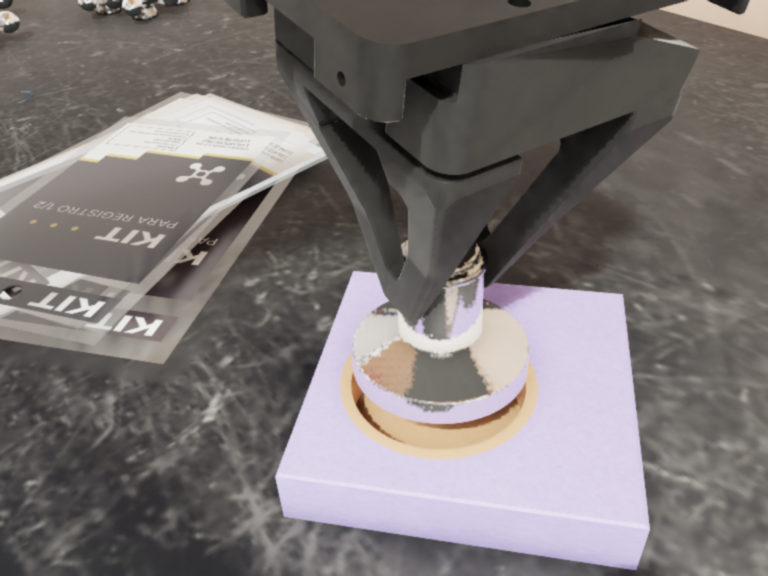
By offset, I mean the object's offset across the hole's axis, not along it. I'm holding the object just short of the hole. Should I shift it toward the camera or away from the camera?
I should shift it toward the camera.
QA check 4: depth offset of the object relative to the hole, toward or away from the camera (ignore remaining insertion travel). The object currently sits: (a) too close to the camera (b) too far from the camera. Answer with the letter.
b
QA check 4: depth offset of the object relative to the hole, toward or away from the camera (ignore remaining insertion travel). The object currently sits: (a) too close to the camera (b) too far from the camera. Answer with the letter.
b
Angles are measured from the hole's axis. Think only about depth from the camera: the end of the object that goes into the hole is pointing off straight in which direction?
Toward the camera
